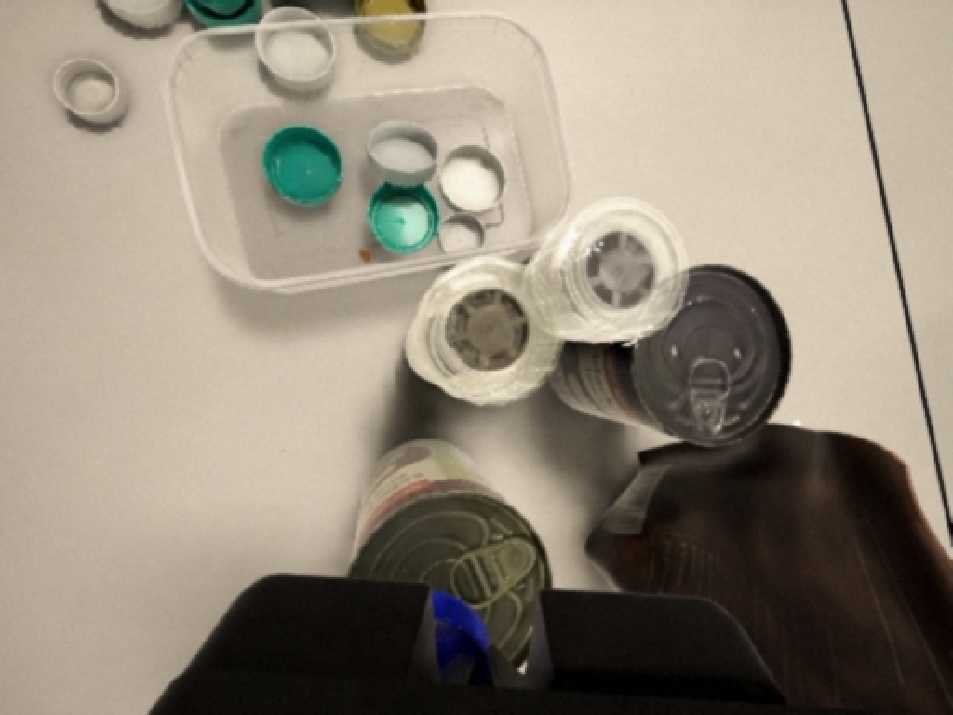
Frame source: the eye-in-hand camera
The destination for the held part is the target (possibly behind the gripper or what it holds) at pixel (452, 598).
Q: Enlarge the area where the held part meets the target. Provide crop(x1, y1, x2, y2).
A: crop(230, 305, 640, 715)
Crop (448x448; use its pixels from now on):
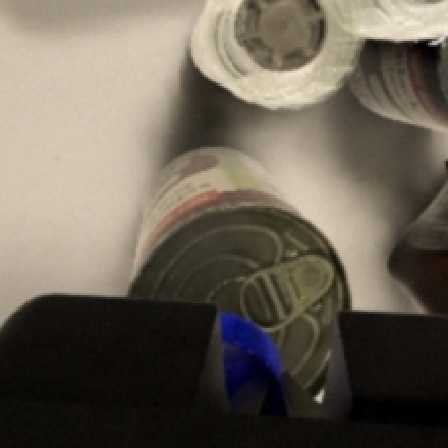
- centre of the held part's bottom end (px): [215, 367]
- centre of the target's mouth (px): [242, 320]
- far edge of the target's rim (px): [265, 429]
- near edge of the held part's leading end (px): [199, 308]
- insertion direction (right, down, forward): [-0.20, 0.01, 0.98]
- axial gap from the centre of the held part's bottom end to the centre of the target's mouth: 9.9 mm
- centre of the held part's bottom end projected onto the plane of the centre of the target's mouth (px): [212, 347]
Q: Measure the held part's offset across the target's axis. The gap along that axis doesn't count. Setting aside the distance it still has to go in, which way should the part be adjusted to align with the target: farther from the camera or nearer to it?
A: Nearer
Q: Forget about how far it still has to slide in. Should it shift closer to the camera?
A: Yes
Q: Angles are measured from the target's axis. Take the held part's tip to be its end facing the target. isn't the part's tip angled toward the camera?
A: yes
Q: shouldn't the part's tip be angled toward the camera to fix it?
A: no
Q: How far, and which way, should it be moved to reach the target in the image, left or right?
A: 10.8 mm right
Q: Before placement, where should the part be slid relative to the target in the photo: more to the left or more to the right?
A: It should be slid more to the right.
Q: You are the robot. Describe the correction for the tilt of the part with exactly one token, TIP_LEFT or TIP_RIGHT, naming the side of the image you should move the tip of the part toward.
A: TIP_LEFT
